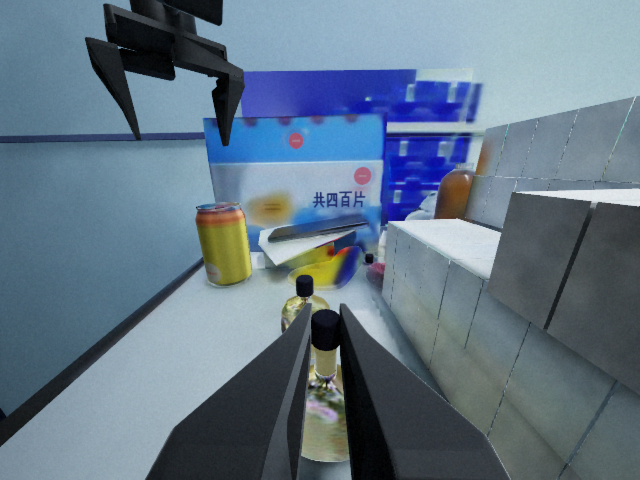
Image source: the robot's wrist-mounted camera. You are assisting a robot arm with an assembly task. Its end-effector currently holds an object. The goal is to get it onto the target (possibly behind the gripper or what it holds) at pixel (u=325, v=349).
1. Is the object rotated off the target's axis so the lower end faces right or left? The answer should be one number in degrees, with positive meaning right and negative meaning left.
-1
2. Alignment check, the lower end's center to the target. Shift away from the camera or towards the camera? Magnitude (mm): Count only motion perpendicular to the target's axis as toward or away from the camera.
0.6 mm away
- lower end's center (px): x=325, y=340
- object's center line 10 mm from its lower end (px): x=326, y=323
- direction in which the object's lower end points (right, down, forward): [0.00, 0.97, 0.24]
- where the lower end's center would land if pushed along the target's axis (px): x=326, y=349
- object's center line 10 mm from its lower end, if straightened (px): x=325, y=324
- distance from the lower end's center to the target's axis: 0.6 mm
